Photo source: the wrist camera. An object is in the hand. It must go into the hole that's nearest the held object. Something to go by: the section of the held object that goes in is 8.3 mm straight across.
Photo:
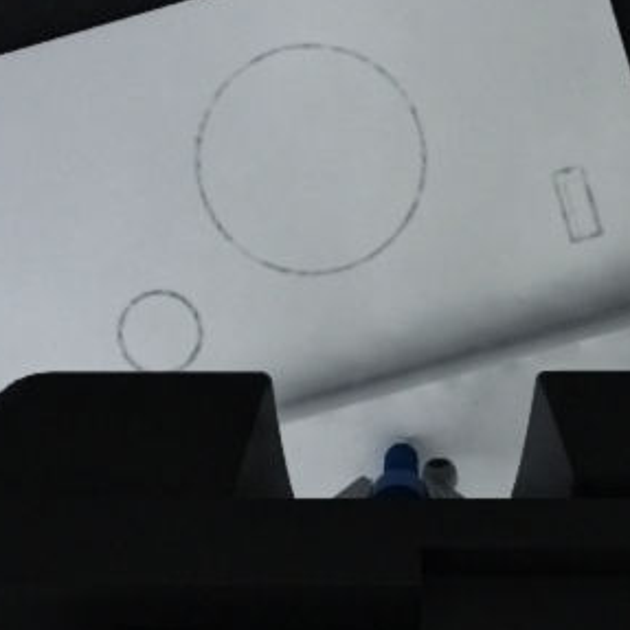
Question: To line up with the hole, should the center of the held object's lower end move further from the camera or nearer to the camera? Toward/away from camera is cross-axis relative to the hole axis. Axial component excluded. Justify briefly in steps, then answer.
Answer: Leading end at (401, 459), hole at (439, 477)
Gap along the axis ≈ 2.1 mm
Pushed straight in, it lands at (401, 455)
Its miss has a component of 21.9 px nearer to the camera
Scale that way ≈ 4.1 px/mm
Offset = 21.9 / 4.1 = 5.3 mm
=> further

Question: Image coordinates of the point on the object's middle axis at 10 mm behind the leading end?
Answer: (400, 478)

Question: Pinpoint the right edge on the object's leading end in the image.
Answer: (418, 459)

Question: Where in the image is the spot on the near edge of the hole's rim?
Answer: (439, 458)

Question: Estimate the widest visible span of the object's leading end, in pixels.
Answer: 35

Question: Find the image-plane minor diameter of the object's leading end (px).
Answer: 33
